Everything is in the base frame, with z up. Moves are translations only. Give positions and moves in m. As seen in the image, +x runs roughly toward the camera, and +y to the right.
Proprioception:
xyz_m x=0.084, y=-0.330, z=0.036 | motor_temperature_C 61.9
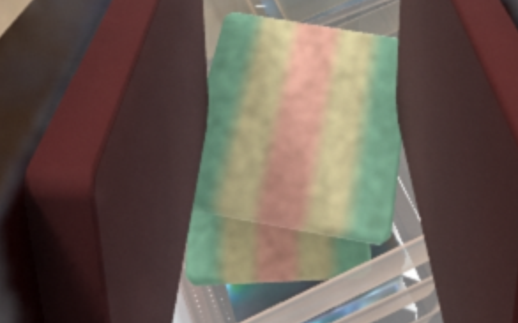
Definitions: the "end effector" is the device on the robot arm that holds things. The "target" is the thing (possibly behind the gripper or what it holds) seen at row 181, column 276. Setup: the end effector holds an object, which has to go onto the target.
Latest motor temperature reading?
61.9 C
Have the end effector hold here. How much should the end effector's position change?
x=0.000, y=0.000, z=0.000
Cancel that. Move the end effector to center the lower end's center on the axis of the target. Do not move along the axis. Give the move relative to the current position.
x=0.000, y=-0.004, z=0.000
